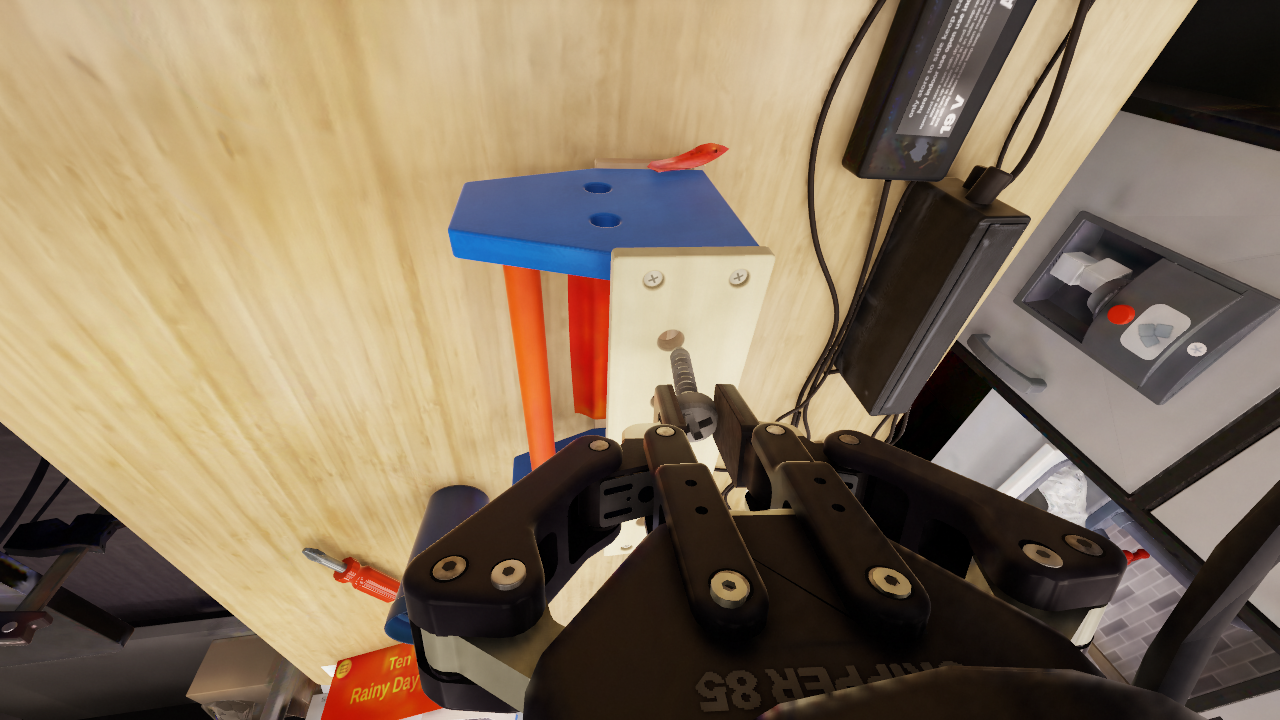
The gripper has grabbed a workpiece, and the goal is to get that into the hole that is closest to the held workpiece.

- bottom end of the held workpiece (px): (678, 351)
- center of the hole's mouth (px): (670, 340)
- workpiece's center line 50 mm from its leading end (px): (693, 426)
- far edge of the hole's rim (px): (674, 350)
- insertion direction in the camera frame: [-0.16, -0.65, 0.74]
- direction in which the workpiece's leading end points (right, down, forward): [-0.03, -0.56, 0.82]
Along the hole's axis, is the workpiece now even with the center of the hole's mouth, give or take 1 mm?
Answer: no
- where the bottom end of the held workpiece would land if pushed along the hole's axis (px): (675, 342)
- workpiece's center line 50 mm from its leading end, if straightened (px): (708, 436)
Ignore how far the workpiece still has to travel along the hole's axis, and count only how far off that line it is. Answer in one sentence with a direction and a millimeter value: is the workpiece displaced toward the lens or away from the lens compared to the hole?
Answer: It is displaced 2.0 mm away from the lens.
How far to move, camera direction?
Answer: 2.0 mm toward the camera.
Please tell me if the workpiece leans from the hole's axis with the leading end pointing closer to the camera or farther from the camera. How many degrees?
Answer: farther, 9°
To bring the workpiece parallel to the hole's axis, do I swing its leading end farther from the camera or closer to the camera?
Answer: closer
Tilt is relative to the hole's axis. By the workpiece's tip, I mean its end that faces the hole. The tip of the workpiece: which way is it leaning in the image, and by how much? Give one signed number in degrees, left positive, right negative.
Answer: -5°
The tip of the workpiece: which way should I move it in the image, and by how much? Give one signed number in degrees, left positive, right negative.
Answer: 5°
